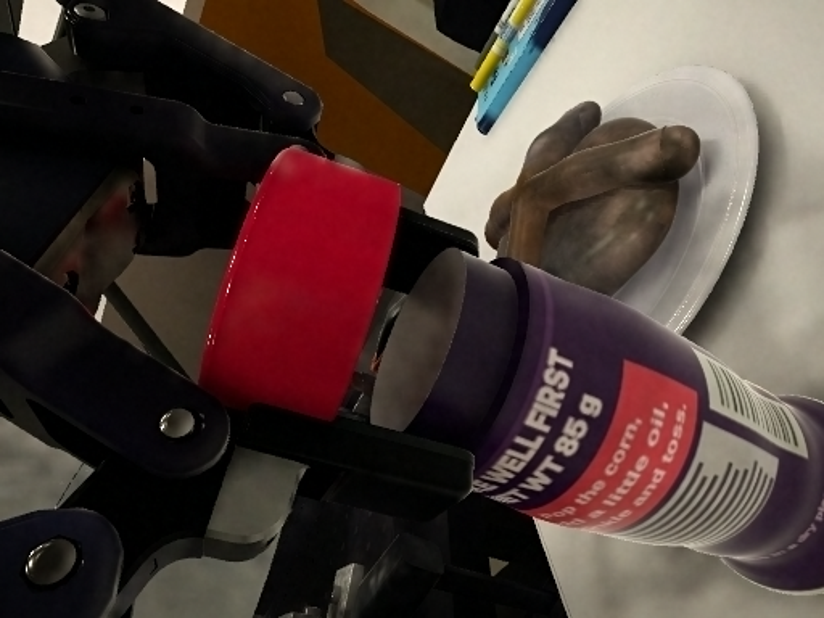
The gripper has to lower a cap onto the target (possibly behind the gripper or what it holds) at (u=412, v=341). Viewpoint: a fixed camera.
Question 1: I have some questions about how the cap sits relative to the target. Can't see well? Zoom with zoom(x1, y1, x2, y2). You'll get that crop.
zoom(140, 0, 630, 490)
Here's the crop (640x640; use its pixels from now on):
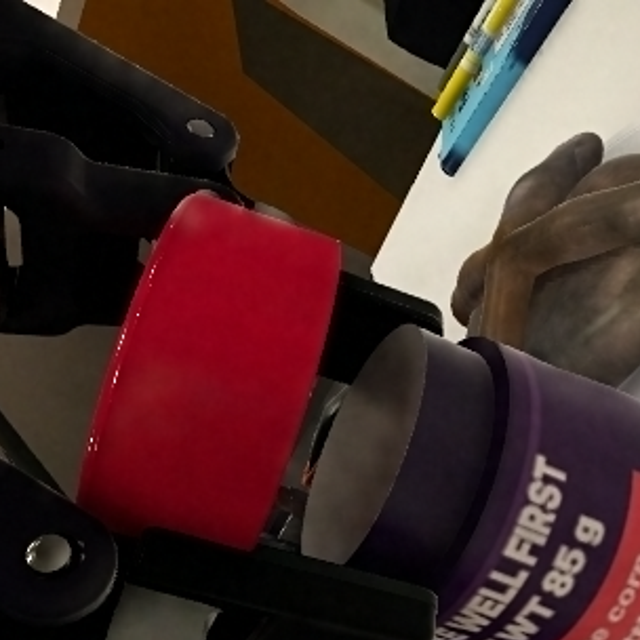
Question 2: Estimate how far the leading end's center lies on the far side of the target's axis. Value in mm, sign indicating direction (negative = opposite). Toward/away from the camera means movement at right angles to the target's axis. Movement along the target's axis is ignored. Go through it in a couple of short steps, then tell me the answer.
Leading end at (280, 408), target at (356, 447)
Gap along the axis ≈ 13.8 mm
Pushed straight on, it lands at (365, 442)
Its miss has a component of 5.8 px to the near side
Scale that way ≈ 1.85 px/mm
Offset = 5.8 / 1.85 = 3.1 mm
=> -3.1
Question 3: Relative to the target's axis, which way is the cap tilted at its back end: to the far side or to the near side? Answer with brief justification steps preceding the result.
If it were straight, the cap would be seen about 81° from end-on
It's seen about 84° from end-on
Its back end leans 84 - 81 = 3° to the far side, so its leading end points to the near side
=> Far side
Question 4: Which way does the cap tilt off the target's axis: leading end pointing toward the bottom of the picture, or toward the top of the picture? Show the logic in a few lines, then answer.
Leading end at (280, 408)
20 mm back along its center line: (144, 366)
If it were straight, that would be at (147, 355)
The difference has a component of 11.6 px toward the bottom of the picture
At about 7.21 px/mm, that's 11.6 / 7.21 = 1.6 mm
Its back end leans asin(1.6 / 20) = 5° that way, so its leading end points toward the top of the picture
=> Up
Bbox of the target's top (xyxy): [301, 323, 424, 581]
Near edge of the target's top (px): (400, 465)
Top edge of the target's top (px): (406, 322)
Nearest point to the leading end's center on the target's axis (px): (275, 414)
